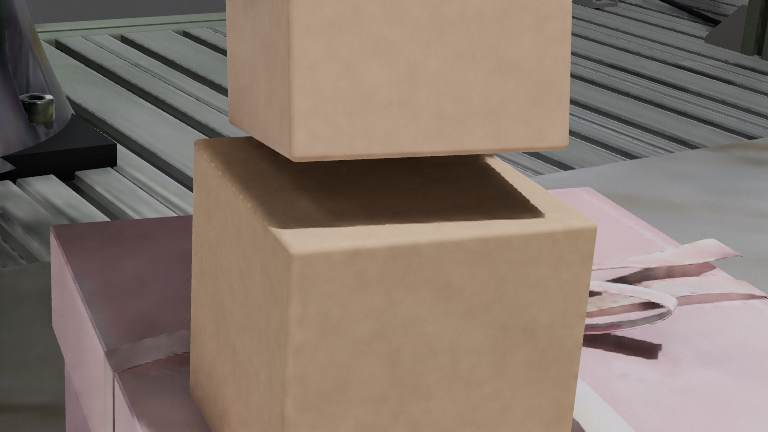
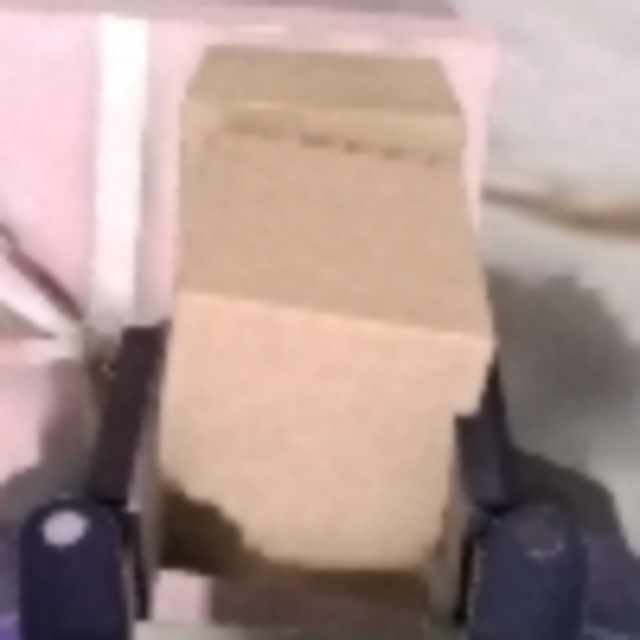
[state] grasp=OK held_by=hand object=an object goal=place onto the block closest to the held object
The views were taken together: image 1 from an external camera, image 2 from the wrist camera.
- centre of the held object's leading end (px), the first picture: (385, 136)
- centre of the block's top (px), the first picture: (383, 177)
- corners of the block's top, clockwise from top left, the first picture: (191, 137), (452, 124), (603, 223), (289, 250)
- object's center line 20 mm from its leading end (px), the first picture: (385, 8)
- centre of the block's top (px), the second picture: (313, 254)
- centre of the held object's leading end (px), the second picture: (312, 272)
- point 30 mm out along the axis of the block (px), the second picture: (312, 326)
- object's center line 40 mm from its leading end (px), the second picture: (307, 423)
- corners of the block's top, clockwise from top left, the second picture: (179, 98), (470, 117), (437, 399), (169, 379)
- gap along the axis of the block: 6.5 mm
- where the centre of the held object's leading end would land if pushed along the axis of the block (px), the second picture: (312, 258)
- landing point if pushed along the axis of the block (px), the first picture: (382, 175)
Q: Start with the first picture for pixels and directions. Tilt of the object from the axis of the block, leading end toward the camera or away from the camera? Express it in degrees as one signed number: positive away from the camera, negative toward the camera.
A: -9
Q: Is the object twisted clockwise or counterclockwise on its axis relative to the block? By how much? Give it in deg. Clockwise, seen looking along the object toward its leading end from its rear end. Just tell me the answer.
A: clockwise, 6°
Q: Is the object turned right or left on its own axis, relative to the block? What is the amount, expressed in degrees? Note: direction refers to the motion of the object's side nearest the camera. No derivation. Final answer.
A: left, 6°
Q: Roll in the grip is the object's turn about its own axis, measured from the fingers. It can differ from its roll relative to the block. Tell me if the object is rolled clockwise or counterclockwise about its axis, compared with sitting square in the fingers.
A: clockwise
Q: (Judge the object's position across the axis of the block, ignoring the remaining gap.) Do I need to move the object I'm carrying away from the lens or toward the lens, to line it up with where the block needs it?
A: I need to move it toward the lens.
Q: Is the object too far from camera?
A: Yes
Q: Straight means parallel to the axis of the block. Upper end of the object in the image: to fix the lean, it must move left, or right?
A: right
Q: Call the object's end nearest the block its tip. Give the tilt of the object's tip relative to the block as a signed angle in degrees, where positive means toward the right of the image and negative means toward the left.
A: +4°
